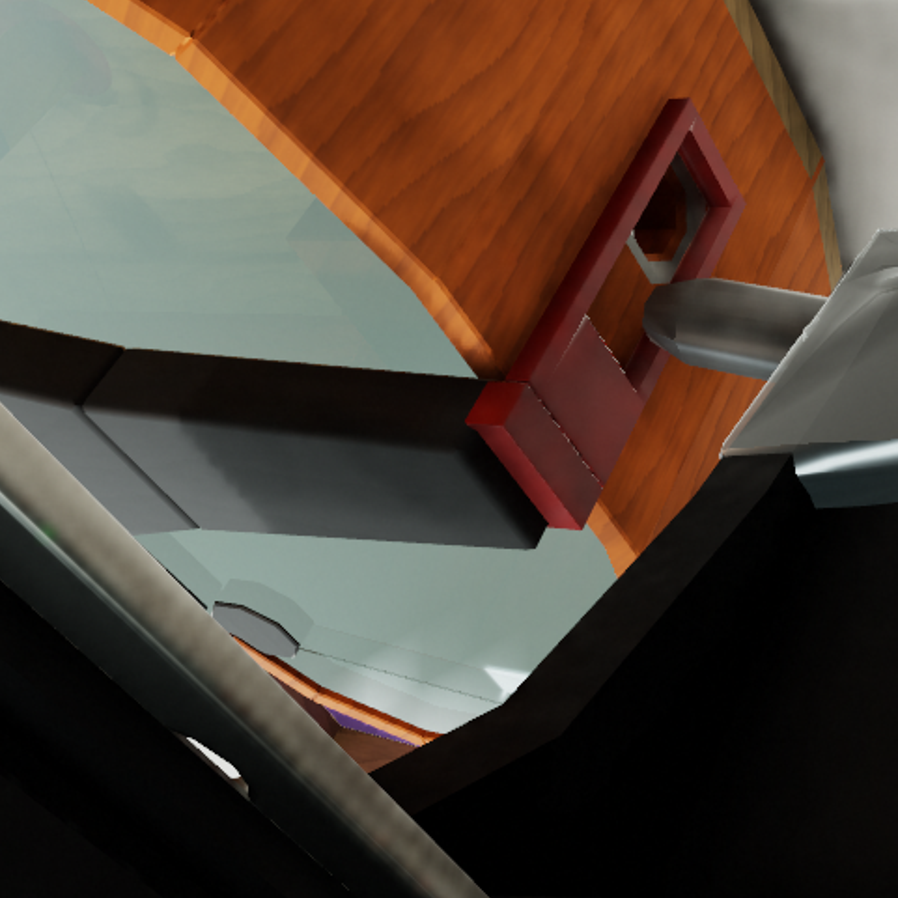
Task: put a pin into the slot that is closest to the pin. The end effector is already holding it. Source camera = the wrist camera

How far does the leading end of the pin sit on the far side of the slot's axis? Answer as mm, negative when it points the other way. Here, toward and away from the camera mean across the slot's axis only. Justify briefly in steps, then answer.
Leading end at [657, 312], slot at [663, 258]
Gap along the axis ≈ 4.8 mm
Pushed straight in, it lands at [616, 312]
Its miss has a component of 47.0 px closer to the camera
Scale that way ≈ 5.83 px/mm
Offset = 47.0 / 5.83 = 8.1 mm
Answer: -8.1

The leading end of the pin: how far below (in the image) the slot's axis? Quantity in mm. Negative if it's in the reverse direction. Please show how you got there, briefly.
Leading end at [657, 312], slot at [663, 258]
Gap along the axis ≈ 4.8 mm
Pushed straight in, it lands at [616, 312]
Its miss has a component of 53.7 px down in the image
Scale that way ≈ 10.11 px/mm
Offset = 53.7 / 10.11 = 5.3 mm
Answer: 5.3

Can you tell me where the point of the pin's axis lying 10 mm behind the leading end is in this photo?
[745, 329]

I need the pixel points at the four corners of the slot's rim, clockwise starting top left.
[688, 139], [726, 208], [637, 384], [591, 315]

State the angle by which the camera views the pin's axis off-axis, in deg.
56°

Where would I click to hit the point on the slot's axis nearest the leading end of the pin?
[702, 257]
